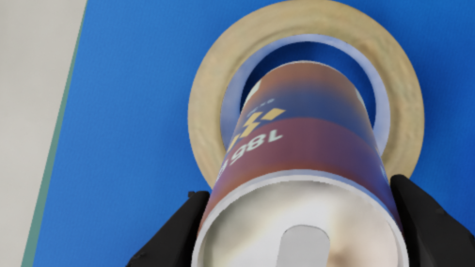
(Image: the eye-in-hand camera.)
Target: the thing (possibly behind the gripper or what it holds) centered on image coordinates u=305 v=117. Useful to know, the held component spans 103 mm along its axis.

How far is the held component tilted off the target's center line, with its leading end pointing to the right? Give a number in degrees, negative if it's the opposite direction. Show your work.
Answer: Leading end at [304, 117]
50 mm back along its center line: [303, 170]
If it were straight, that would be at [301, 130]
The difference has a component of 2.3 px to the right
At about 3.0 px/mm, that's 2.3 / 3.0 = 0.8 mm
Its tail end leans asin(0.8 / 50) = 1° that way, so its leading end points to the left
Answer: -1

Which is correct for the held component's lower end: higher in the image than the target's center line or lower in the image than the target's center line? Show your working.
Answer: Leading end at [304, 117], target at [305, 117]
Gap along the axis ≈ 11.5 mm
Pushed straight in, it lands at [305, 114]
Its miss has a component of 2.3 px toward the top of the picture
Scale that way ≈ 2.22 px/mm
Offset = 2.3 / 2.22 = 1.0 mm
Answer: Higher

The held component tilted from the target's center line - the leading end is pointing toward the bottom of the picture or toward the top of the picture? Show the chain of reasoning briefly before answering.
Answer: Leading end at [304, 117]
50 mm back along its center line: [303, 170]
If it were straight, that would be at [301, 130]
The difference has a component of 41.2 px toward the bottom of the picture
At about 3.01 px/mm, that's 41.2 / 3.01 = 13.7 mm
Its tail end leans asin(13.7 / 50) = 16° that way, so its leading end points toward the top of the picture
Answer: Up
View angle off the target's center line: 5°
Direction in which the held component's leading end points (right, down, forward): [-0.03, -0.26, 0.97]
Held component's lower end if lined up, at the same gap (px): [304, 119]
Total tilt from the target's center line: 16°
